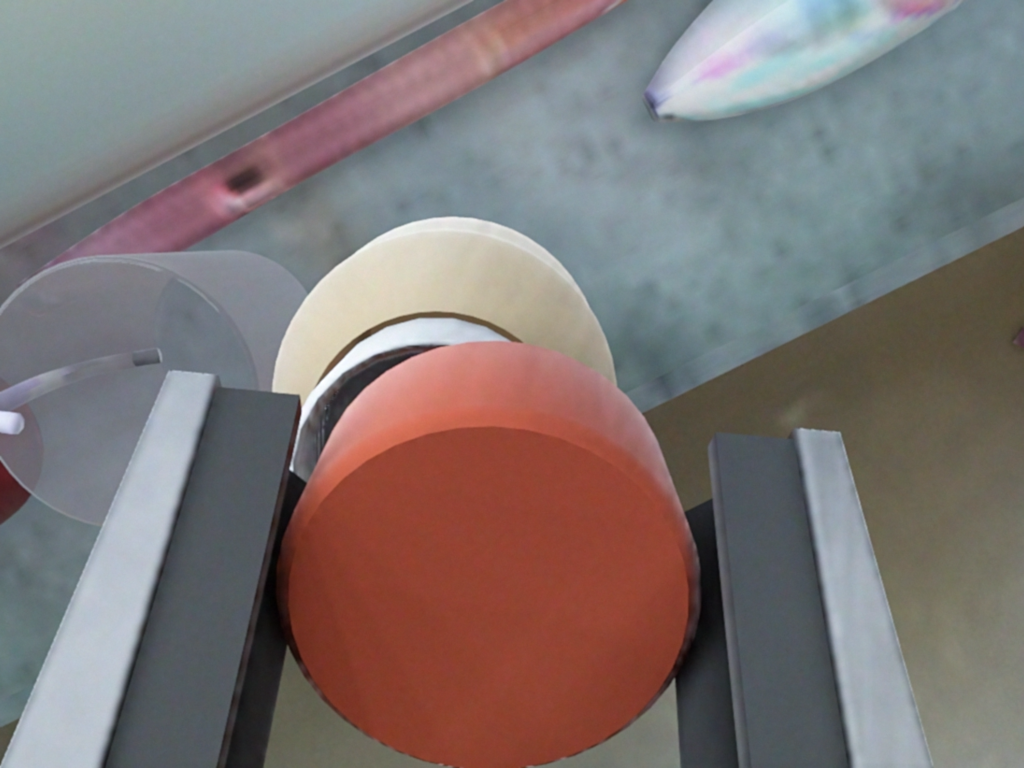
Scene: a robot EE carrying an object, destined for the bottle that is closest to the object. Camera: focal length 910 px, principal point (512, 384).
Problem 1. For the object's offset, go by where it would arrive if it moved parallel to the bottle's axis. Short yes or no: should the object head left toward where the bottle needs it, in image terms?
Yes

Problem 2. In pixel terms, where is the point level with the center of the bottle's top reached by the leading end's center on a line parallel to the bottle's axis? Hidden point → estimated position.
(492, 482)

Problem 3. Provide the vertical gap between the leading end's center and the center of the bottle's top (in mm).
10

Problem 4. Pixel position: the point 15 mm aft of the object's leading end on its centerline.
(489, 581)

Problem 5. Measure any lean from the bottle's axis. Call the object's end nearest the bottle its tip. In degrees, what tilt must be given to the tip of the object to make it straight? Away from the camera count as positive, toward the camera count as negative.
+9°

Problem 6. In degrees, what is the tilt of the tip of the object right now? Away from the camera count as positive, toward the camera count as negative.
-9°

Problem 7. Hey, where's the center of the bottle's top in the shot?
(430, 479)

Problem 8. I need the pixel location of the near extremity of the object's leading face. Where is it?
(507, 341)

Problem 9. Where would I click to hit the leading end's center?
(493, 509)

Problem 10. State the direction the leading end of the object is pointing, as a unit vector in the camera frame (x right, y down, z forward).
[0.00, -0.34, 0.94]
